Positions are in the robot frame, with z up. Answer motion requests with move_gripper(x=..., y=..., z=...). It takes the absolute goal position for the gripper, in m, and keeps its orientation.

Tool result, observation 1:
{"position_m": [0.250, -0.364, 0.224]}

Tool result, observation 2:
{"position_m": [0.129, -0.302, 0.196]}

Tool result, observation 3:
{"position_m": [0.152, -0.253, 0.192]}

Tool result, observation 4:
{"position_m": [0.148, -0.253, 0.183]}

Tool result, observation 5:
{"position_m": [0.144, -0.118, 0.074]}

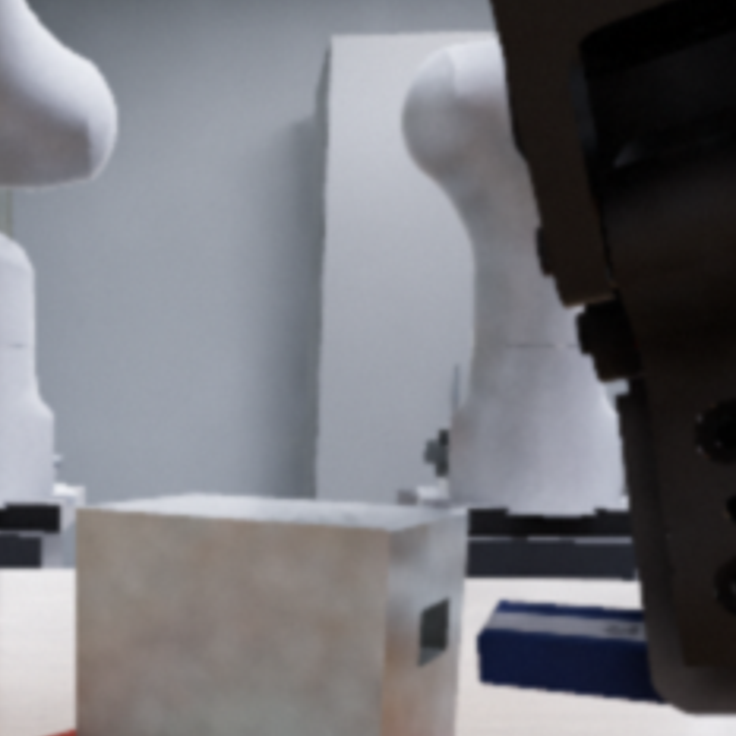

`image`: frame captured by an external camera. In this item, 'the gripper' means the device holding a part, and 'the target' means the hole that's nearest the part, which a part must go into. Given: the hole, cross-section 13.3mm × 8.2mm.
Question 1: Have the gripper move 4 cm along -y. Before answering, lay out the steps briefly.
Now at [0.144, -0.118, 0.074]
Move by [0.000, -0.040, 0.000]
x: 0.144 + 0.000 = 0.144
y: -0.118 - 0.040 = -0.158
z: 0.074 + 0.000 = 0.074
Final answer: move_gripper(x=0.144, y=-0.158, z=0.074)
